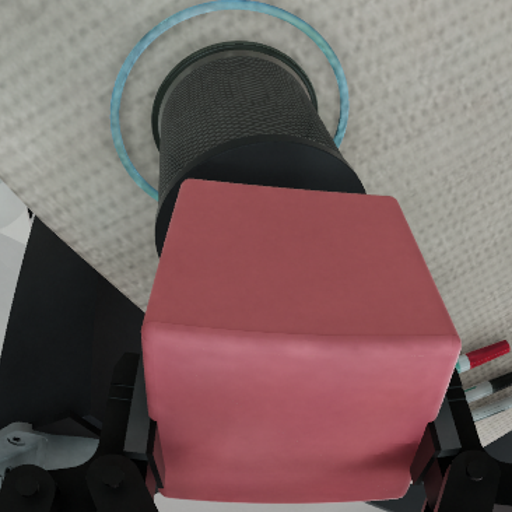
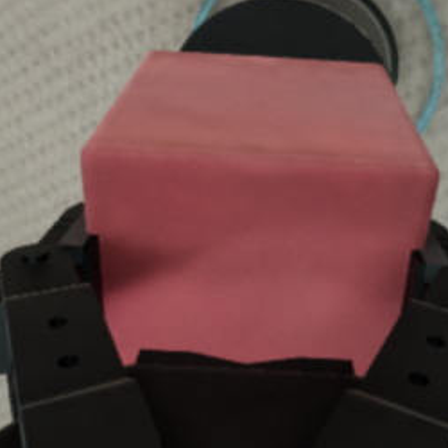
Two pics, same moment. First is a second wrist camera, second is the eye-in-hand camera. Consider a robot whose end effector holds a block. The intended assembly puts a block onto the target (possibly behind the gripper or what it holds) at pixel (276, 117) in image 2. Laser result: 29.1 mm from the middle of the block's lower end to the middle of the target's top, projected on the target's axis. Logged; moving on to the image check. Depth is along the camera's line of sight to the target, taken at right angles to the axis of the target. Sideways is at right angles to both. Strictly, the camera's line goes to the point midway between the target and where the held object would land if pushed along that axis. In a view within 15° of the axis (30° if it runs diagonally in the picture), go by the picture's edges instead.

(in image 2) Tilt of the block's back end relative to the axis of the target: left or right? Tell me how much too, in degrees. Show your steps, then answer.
Leading end at (257, 160)
50 mm back along its center line: (251, 253)
If it were straight, that would be at (215, 231)
The difference has a component of 42.1 px right
At about 4.21 px/mm, that's 42.1 / 4.21 = 10.0 mm
Its back end leans asin(10.0 / 50) = 12° that way, so its leading end points left
Answer: right, 12°
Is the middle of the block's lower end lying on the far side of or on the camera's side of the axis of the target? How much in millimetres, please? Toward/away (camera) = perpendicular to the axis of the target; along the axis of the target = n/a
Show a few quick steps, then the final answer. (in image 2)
Image 2: leading end at (257, 160), target at (276, 117)
Image 1: leading end at (284, 277), target at (265, 237)
Let g be the gap along the axis, d the offset away from image 2's camera, and s the offset to the right in image 2
s ≈ 2.0 mm
In image 2 it looks 14.7 mm out along the axis: 0.32 g + 0.95 d - 0.01 s = 14.7
In image 1 it looks 14.9 mm out along the axis: 0.66 g - 0.56 d - 0.5 s = 14.9
Solving: g = 29.0 mm, d = 5.7 mm
Answer: far side, 5.7 mm
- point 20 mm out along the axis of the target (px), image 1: (275, 272)
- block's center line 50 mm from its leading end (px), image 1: (292, 390)
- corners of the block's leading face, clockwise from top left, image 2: (149, 42), (385, 63), (351, 262), (147, 245)
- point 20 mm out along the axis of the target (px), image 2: (266, 133)
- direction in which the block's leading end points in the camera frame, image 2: [0.01, -0.39, 0.92]
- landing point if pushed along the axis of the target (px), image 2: (273, 132)
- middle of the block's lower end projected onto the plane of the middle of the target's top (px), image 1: (268, 224)
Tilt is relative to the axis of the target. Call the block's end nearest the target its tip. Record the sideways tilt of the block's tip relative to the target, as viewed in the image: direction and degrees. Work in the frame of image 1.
Right, 8°
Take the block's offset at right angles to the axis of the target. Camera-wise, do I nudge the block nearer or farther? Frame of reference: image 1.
farther
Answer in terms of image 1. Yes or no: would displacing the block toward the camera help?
No
